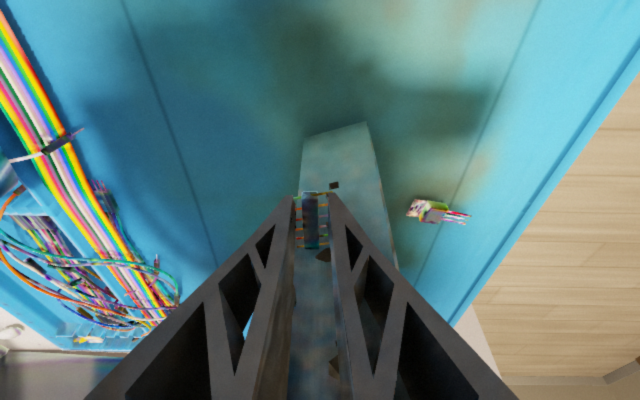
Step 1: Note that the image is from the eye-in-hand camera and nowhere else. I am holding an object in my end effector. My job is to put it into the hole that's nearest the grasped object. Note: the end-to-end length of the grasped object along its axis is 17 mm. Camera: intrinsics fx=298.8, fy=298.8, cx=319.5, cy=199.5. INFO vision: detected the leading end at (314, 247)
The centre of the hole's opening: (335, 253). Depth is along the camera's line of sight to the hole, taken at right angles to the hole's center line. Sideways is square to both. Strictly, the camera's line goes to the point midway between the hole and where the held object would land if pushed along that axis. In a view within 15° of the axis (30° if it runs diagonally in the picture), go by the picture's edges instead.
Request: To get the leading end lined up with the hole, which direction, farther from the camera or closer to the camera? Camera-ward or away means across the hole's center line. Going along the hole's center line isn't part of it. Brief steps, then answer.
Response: Leading end at (314, 247), hole at (335, 253)
Gap along the axis ≈ 3.0 mm
Pushed straight in, it lands at (318, 254)
Its miss has a component of 6.3 px farther from the camera
Scale that way ≈ 3.25 px/mm
Offset = 6.3 / 3.25 = 1.9 mm
Answer: closer

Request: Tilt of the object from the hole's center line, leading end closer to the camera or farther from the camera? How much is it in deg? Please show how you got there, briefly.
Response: Leading end at (314, 247)
10 mm back along its center line: (313, 217)
If it were straight, that would be at (299, 219)
The difference has a component of 3.5 px closer to the camera
At about 3.16 px/mm, that's 3.5 / 3.16 = 1.1 mm
Its rear end leans asin(1.1 / 10) = 6° that way, so its leading end points farther from the camera
Answer: farther, 6°

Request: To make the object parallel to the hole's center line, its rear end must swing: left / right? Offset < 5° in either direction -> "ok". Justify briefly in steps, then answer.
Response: Leading end at (314, 247)
10 mm back along its center line: (313, 217)
If it were straight, that would be at (299, 219)
The difference has a component of 13.6 px right
At about 4.72 px/mm, that's 13.6 / 4.72 = 2.9 mm
Its rear end leans asin(2.9 / 10) = 17° that way, so its leading end points left
Answer: left
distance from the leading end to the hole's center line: 4.3 mm
